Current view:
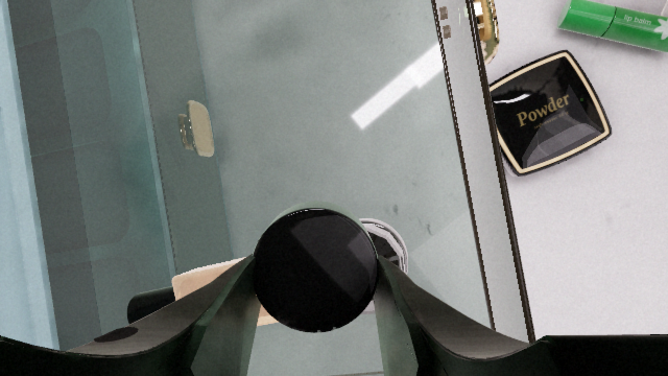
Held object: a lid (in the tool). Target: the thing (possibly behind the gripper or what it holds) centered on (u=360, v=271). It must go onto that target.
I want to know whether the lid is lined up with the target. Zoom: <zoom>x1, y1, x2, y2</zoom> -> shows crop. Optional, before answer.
<zoom>190, 100, 450, 360</zoom>
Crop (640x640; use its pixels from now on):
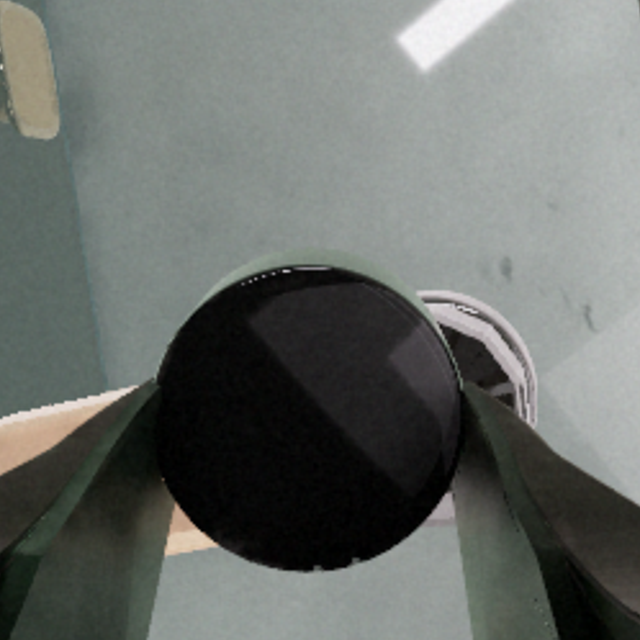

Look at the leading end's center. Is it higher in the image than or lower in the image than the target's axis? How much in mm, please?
9 mm higher

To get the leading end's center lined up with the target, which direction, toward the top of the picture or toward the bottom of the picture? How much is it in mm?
9 mm down

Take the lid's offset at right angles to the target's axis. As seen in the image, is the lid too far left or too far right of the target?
Too far left

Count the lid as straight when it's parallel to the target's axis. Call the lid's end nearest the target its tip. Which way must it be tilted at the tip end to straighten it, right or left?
right

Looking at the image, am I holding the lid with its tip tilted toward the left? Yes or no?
Yes

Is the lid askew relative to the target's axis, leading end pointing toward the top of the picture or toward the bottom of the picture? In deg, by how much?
5° up

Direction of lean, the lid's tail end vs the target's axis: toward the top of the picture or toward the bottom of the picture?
down

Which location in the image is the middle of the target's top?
[419, 420]

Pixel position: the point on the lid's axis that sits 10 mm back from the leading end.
[309, 405]

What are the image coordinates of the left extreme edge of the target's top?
[312, 416]

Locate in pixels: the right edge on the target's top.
[530, 425]

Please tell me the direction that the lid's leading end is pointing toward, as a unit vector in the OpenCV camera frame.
[-0.01, -0.10, 1.00]

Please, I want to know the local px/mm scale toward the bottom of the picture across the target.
5.5

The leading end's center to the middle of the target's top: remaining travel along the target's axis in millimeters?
Hard to tell from nearly end-on: probably 14 to 32 mm. A look from the side would help.

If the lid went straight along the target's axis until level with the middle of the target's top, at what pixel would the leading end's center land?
[338, 366]

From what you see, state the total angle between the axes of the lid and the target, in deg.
12
